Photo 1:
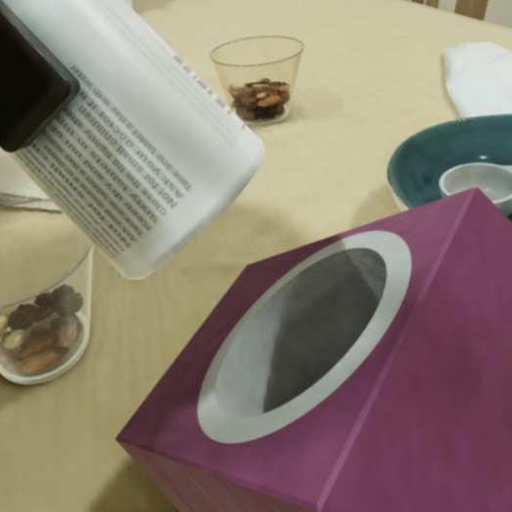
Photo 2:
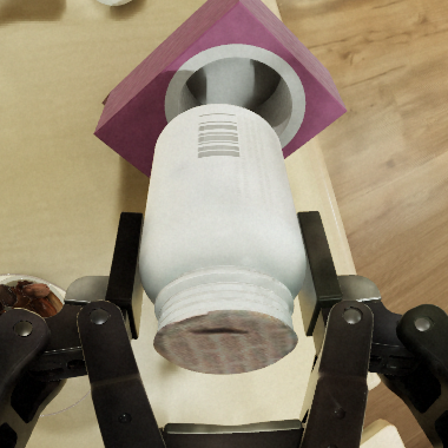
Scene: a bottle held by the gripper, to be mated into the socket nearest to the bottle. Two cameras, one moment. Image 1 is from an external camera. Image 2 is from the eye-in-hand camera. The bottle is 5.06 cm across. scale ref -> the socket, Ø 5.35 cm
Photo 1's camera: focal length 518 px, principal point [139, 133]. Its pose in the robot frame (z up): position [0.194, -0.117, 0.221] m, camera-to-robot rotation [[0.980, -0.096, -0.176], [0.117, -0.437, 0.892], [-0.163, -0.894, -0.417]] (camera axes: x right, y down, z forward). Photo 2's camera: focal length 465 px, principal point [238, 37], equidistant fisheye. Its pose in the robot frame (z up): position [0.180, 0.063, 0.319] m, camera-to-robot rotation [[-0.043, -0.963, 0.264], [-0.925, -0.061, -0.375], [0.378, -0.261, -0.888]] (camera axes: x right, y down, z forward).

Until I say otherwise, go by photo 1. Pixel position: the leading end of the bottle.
[199, 215]
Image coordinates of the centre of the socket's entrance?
[294, 325]
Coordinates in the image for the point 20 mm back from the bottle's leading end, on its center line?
[147, 161]
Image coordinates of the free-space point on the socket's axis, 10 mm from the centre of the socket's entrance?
[266, 295]
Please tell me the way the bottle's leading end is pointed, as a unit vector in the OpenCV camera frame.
[0.70, 0.72, -0.04]
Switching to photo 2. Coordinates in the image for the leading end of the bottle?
[218, 154]
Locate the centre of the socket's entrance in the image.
[235, 109]
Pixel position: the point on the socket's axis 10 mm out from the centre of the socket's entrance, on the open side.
[236, 120]
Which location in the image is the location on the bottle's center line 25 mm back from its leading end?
[219, 195]
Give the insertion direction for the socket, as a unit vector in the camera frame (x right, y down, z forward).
[-0.04, -0.38, 0.92]
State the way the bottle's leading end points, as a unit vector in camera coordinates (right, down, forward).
[-0.06, -0.39, 0.92]
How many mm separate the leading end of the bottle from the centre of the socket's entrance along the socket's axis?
34.4 mm
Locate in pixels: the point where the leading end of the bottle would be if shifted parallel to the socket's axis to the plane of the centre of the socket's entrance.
[217, 109]
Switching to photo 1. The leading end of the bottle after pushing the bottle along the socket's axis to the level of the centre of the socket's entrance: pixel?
[290, 311]
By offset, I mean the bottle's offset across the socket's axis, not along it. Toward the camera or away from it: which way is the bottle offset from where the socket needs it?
Away
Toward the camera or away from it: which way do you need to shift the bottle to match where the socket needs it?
Toward
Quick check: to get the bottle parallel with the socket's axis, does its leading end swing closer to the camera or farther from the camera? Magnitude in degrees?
1 deg closer
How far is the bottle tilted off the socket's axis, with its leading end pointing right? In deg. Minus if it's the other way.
1
